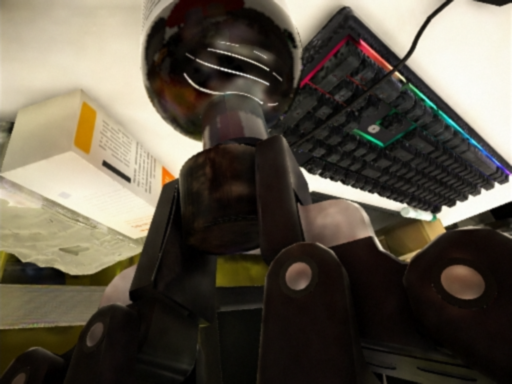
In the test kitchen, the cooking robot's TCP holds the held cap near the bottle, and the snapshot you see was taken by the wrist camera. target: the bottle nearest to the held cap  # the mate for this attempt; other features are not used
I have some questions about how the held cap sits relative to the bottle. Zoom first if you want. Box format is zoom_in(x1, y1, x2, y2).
zoom_in(100, 60, 300, 260)
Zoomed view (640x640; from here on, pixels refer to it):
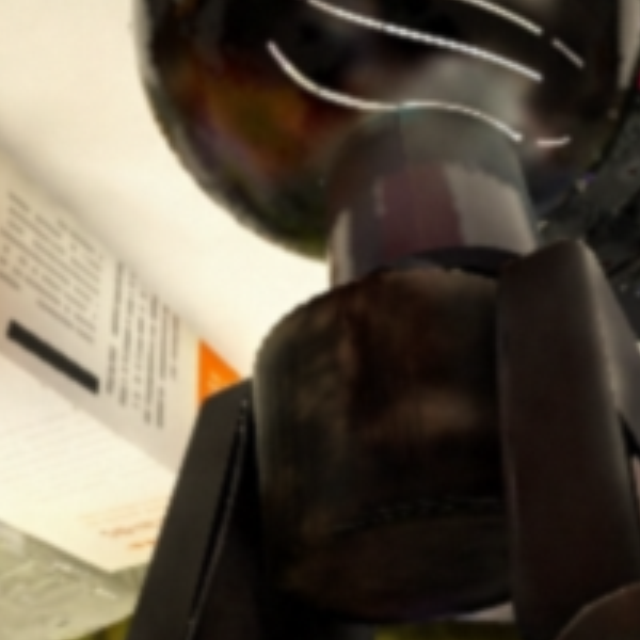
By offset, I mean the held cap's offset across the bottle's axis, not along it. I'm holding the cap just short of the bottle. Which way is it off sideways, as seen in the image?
Left.
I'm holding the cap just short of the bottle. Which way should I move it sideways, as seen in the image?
Right.
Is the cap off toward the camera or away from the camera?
toward the camera
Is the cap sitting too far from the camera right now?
No
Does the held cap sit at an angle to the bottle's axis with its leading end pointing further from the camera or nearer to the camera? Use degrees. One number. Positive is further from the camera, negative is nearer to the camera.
+0.9
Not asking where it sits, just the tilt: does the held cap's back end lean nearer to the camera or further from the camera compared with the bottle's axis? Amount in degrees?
nearer, 0.9 deg
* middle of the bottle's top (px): (447, 321)
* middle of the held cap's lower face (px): (405, 363)
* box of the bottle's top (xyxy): [331, 245, 560, 382]
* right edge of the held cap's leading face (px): (552, 340)
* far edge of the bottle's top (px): (454, 380)
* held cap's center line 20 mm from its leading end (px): (436, 570)
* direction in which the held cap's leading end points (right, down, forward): [-0.17, -0.86, 0.48]
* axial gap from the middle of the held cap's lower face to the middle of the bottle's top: 5.9 mm
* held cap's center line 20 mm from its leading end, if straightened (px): (435, 571)
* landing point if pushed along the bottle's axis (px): (397, 310)
